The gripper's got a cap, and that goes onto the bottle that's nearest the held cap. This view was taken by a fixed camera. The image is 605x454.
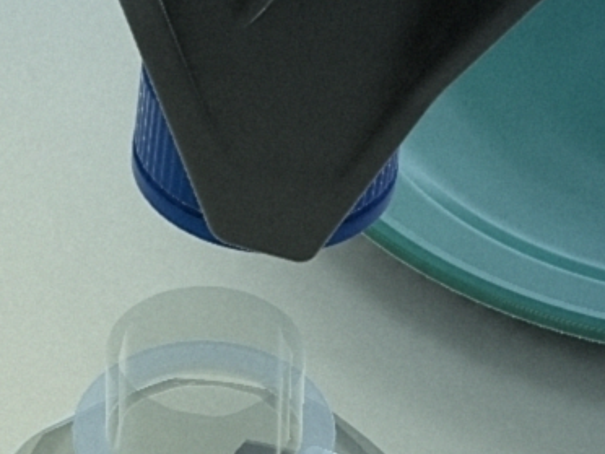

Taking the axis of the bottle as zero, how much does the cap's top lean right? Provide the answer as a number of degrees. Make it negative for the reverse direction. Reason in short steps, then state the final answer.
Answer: Lower end at (263, 168)
10 mm back along its center line: (271, 99)
If it were straight, that would be at (265, 99)
The difference has a component of 6.1 px right
At about 8.98 px/mm, that's 6.1 / 8.98 = 0.7 mm
Its top leans asin(0.7 / 10) = 4° that way, so its lower end points left
=> 4
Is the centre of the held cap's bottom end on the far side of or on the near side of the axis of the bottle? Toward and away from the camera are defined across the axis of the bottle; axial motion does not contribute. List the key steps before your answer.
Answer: Lower end at (263, 168), bottle at (205, 352)
Gap along the axis ≈ 28.0 mm
Pushed straight on, it lands at (257, 349)
Its miss has a component of 4.3 px to the far side
Scale that way ≈ 5.73 px/mm
Offset = 4.3 / 5.73 = 0.8 mm
=> Far side
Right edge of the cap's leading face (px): (396, 178)
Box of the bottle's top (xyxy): [107, 286, 304, 421]
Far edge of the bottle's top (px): (207, 285)
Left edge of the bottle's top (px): (104, 350)
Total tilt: 4°
